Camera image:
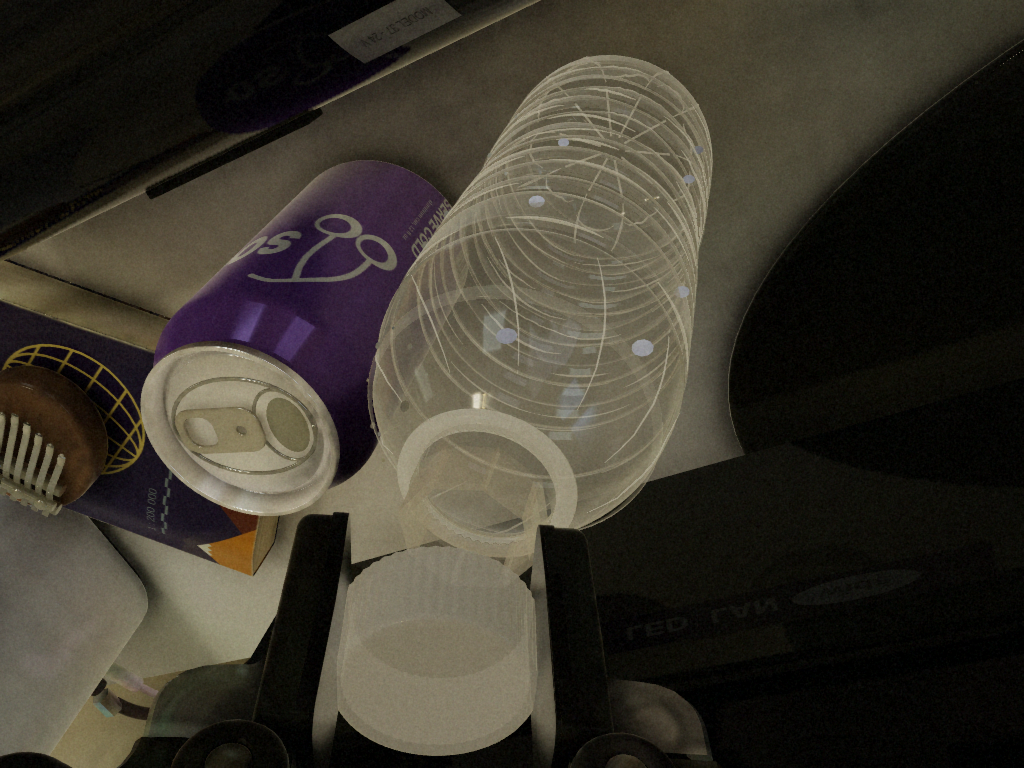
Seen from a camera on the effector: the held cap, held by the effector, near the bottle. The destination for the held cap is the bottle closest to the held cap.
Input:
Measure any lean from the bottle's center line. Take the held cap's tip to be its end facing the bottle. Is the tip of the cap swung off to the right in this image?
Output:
No.
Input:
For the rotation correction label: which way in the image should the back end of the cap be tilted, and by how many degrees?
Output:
Left, 12°
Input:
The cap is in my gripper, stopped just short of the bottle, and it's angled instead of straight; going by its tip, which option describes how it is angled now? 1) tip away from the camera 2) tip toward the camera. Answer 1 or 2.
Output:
1
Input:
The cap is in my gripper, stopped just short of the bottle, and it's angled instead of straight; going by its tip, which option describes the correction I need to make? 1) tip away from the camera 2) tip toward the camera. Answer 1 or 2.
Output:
2
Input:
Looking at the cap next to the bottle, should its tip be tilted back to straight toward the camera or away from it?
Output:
Its tip should be tilted back toward the camera.
